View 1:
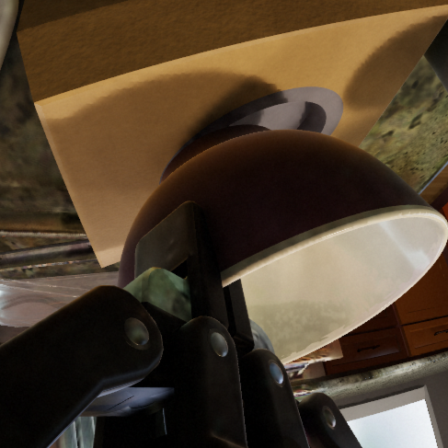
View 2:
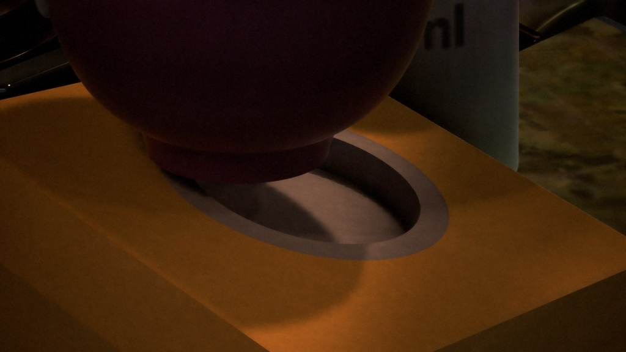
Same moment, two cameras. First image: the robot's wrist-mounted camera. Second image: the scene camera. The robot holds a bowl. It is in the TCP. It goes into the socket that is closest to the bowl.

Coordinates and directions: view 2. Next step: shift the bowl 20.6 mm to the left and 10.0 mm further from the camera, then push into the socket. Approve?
Not yet. That move goes the wrong way. Tilt the bowl's tail end 13.0 degrees to the right and 3.6 degrees nearer to the camera, pivoting on its leading end. Move the bowl 20.6 mm to the right and 10.0 mm further from the camera. Then slide it straight in.

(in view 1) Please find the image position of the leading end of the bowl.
(224, 173)

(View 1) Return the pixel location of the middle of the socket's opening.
(254, 153)

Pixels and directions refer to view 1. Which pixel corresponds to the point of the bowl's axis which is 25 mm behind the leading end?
(249, 225)

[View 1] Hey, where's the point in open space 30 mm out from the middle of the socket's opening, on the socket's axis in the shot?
(286, 213)

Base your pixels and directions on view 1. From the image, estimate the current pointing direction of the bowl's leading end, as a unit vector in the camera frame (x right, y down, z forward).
[-0.35, -0.76, 0.54]

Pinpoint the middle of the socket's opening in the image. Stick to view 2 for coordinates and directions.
(304, 180)

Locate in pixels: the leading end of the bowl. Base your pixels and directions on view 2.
(237, 149)

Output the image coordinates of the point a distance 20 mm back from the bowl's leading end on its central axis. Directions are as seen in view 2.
(238, 82)

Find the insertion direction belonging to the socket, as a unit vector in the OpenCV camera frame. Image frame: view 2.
[-0.24, 0.87, 0.44]

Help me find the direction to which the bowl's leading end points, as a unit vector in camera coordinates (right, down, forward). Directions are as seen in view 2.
[-0.03, 0.93, 0.37]

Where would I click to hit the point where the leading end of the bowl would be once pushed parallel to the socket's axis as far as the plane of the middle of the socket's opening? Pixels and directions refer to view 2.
(230, 176)

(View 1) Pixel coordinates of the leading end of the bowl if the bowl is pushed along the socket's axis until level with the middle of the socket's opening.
(214, 155)
